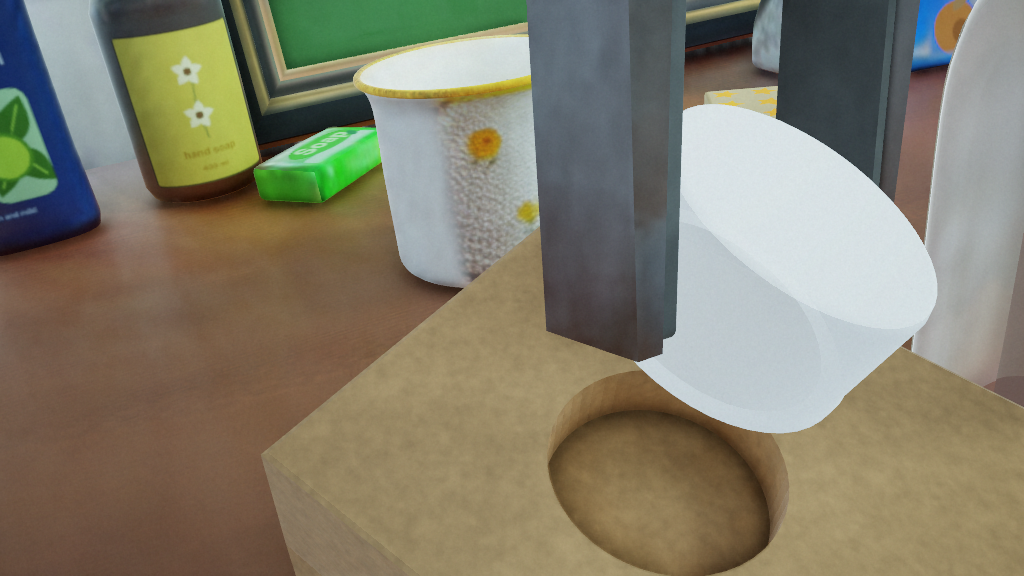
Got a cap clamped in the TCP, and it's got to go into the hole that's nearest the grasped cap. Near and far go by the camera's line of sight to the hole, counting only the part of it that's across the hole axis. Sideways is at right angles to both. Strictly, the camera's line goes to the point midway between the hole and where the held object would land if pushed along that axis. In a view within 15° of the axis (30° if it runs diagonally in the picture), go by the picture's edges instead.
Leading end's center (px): (715, 307)
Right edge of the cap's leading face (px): (840, 384)
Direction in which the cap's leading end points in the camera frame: [-0.38, 0.65, 0.66]
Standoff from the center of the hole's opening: 38 mm
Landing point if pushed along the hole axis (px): (666, 463)
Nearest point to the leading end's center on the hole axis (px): (715, 306)

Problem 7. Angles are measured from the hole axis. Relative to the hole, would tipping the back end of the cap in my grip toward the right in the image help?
No
